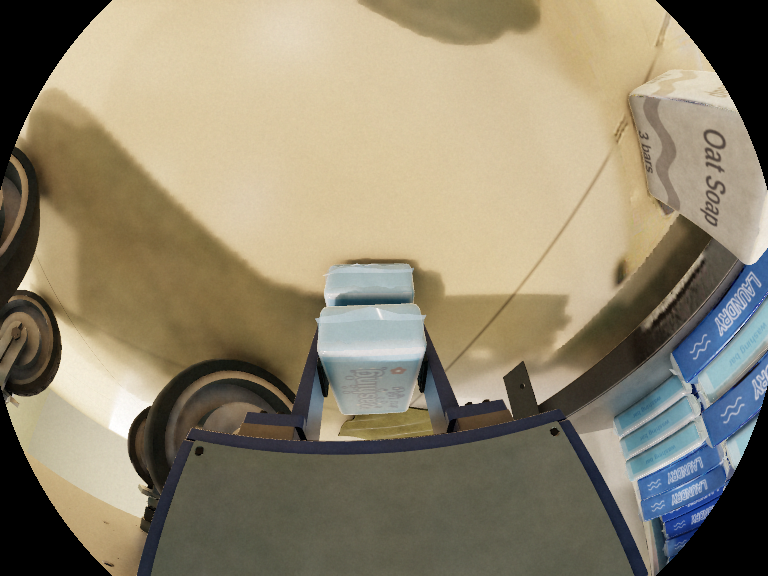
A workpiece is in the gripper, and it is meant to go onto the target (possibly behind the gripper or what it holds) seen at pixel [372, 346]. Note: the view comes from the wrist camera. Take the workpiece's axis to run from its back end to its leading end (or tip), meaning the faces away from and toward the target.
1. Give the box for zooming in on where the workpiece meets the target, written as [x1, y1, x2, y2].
[260, 240, 440, 420]
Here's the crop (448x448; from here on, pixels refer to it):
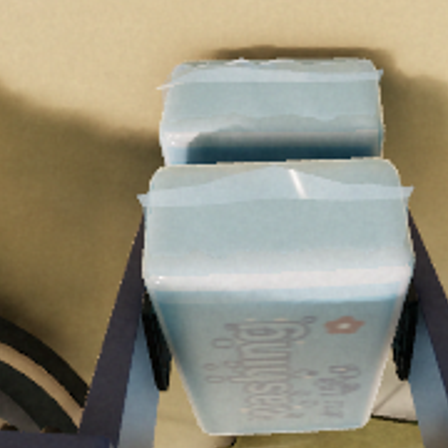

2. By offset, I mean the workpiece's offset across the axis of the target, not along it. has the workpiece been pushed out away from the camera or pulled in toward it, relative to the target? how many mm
pulled in toward the camera, 3.1 mm

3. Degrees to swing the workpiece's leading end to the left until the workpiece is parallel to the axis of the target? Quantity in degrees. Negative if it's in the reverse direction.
-4

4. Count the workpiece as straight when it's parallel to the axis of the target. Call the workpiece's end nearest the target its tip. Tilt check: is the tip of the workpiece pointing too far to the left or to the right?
left

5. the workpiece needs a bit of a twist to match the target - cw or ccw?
ccw
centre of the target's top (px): (278, 264)
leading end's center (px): (277, 275)
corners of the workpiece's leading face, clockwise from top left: (155, 160), (391, 151), (356, 346), (203, 352)
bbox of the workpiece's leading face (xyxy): [155, 151, 391, 352]
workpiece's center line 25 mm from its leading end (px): (282, 364)
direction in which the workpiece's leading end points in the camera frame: [-0.07, -0.72, 0.69]
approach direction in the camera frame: [0.00, -0.67, 0.74]
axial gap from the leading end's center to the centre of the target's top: 5.8 mm
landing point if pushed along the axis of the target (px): (278, 257)
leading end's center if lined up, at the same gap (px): (278, 282)
